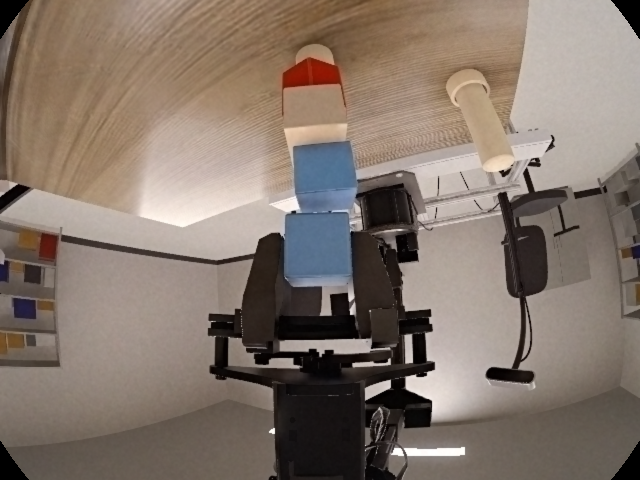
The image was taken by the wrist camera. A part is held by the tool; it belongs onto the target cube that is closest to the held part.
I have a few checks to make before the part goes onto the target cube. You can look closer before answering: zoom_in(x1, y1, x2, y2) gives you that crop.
zoom_in(210, 150, 380, 320)
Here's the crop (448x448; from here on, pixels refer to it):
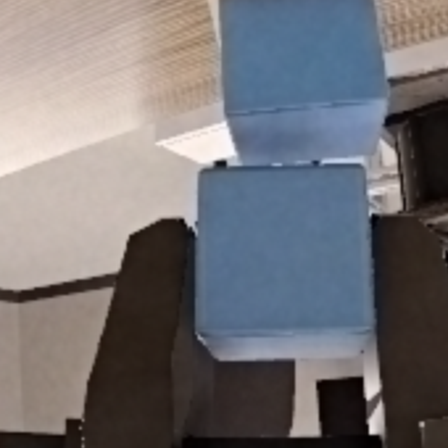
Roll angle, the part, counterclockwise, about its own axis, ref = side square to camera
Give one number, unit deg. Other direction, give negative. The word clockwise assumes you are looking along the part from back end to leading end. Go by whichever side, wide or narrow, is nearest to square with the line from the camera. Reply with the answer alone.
1
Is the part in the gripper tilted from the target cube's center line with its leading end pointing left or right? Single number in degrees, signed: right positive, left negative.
3
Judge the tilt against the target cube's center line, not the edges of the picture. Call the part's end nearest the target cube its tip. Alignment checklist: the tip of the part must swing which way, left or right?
left
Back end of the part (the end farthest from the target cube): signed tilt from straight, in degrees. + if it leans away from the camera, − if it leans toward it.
-5°
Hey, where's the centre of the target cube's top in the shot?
(307, 137)
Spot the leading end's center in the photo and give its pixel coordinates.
(282, 195)
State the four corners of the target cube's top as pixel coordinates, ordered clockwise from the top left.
(220, 114), (392, 100), (377, 157), (239, 168)
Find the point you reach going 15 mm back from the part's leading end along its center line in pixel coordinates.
(284, 272)
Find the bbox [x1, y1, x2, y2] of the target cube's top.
[220, 100, 392, 168]
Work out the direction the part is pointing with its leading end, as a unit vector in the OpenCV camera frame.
[-0.02, -0.95, 0.30]
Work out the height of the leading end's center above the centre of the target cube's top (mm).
11.2
